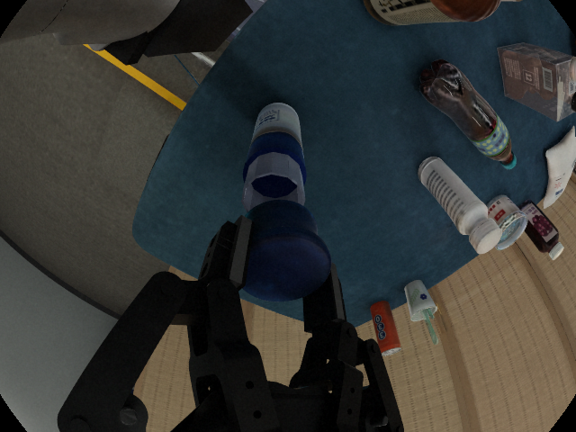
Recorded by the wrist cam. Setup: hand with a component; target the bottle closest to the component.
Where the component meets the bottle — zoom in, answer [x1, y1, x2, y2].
[200, 140, 380, 320]
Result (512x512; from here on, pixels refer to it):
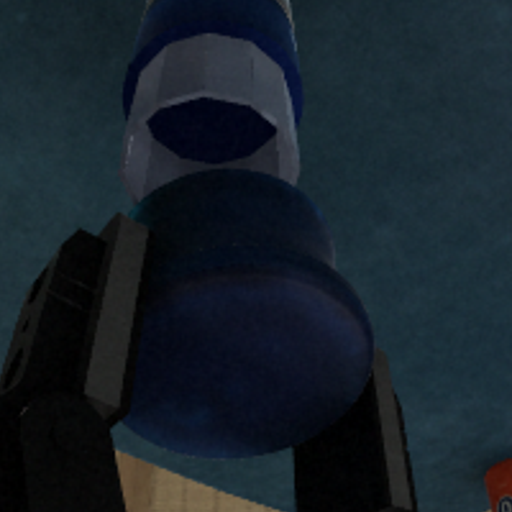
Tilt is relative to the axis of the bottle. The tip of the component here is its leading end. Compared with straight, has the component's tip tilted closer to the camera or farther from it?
Farther from the camera.
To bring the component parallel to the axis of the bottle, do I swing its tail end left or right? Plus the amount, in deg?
Left, 5°
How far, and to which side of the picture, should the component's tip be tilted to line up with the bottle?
5° to the right
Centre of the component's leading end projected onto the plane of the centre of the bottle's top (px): (224, 211)
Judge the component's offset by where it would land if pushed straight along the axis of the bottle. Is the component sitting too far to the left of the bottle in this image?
No
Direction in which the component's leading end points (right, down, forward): [-0.12, -0.53, 0.84]
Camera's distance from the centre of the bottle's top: 14.4 cm
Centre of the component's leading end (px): (223, 266)
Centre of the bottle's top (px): (208, 171)
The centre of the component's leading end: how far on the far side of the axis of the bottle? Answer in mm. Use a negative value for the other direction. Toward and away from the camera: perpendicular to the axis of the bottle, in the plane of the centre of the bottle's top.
11
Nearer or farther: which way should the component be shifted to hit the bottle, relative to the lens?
Nearer
